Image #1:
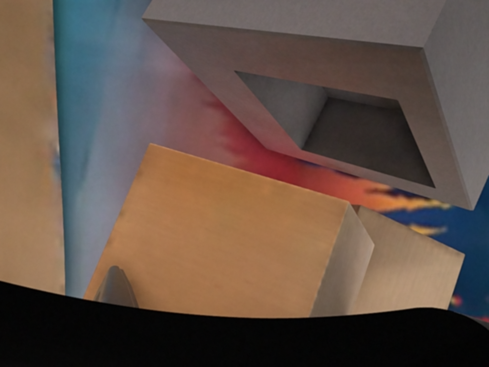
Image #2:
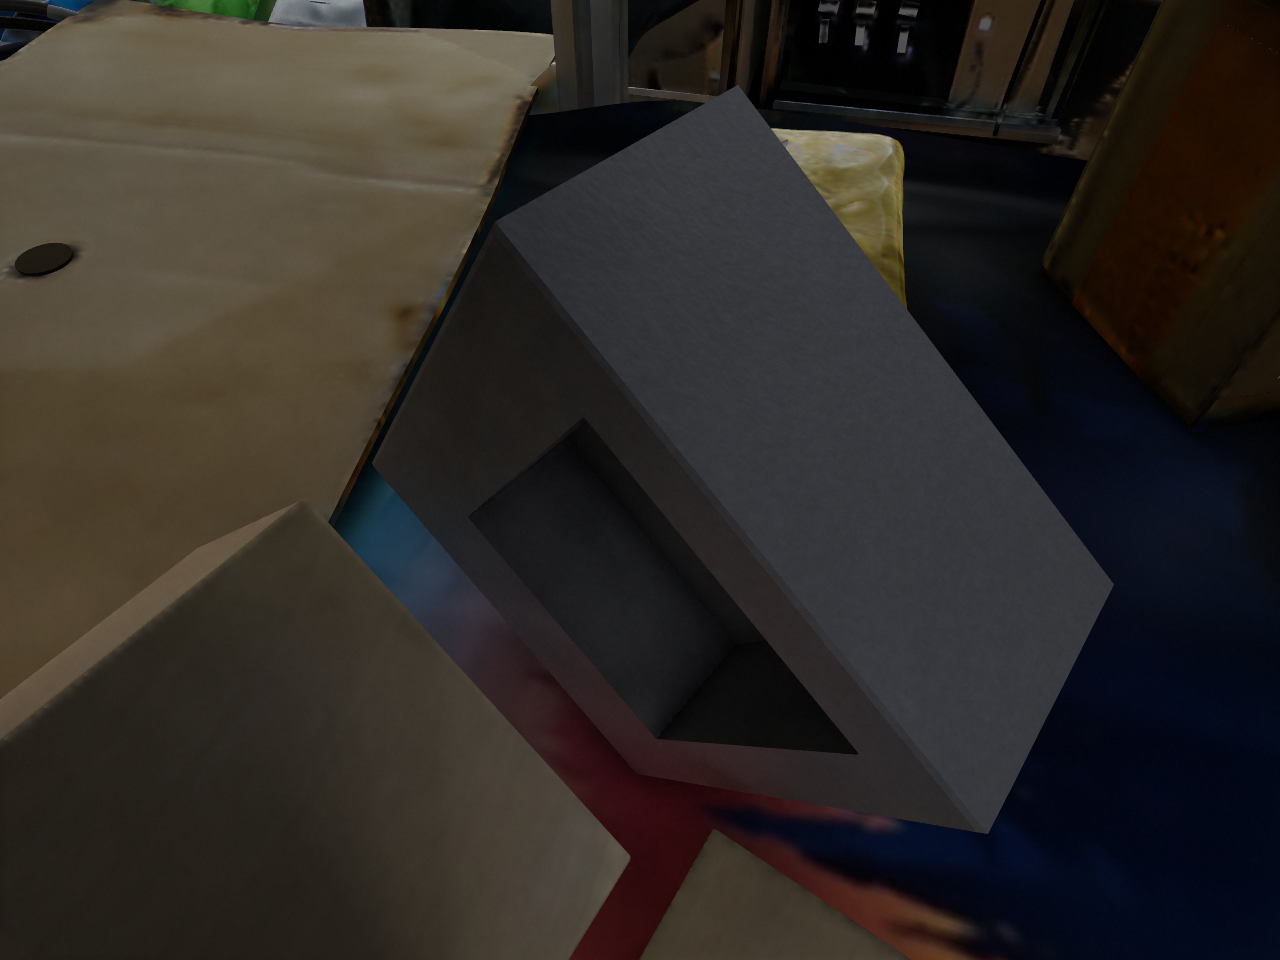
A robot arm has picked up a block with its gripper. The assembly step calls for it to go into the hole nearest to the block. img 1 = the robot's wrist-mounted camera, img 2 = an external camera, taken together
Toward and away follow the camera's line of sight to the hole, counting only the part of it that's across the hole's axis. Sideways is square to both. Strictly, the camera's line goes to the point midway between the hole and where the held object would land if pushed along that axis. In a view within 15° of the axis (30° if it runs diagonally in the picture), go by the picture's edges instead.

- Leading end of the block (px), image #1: (272, 198)
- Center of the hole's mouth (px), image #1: (337, 131)
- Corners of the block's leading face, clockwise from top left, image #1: (149, 142), (349, 201), (375, 244), (226, 196)
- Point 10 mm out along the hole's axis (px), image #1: (325, 155)
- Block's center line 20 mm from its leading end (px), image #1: (249, 258)
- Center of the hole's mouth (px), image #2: (627, 614)
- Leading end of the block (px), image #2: (388, 681)
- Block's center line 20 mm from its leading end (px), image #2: (273, 802)
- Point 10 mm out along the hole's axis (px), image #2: (587, 655)
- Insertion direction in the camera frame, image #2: [0.64, -0.58, 0.50]
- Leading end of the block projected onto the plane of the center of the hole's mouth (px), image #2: (560, 529)
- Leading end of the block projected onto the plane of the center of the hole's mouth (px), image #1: (321, 103)
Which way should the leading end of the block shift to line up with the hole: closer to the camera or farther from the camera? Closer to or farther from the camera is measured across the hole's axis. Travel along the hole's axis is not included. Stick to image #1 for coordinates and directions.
Farther
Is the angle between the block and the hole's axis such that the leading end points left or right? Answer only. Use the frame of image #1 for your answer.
Left
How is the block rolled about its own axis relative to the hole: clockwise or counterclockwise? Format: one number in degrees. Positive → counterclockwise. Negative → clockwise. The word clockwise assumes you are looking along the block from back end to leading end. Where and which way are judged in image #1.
-12.0
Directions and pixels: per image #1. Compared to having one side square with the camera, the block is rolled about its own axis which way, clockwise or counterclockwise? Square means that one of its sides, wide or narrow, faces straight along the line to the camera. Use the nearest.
Counterclockwise
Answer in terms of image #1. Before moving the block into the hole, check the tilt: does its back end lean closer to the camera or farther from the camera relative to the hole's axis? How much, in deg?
1.2° farther
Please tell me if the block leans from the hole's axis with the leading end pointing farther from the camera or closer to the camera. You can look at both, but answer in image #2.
Farther
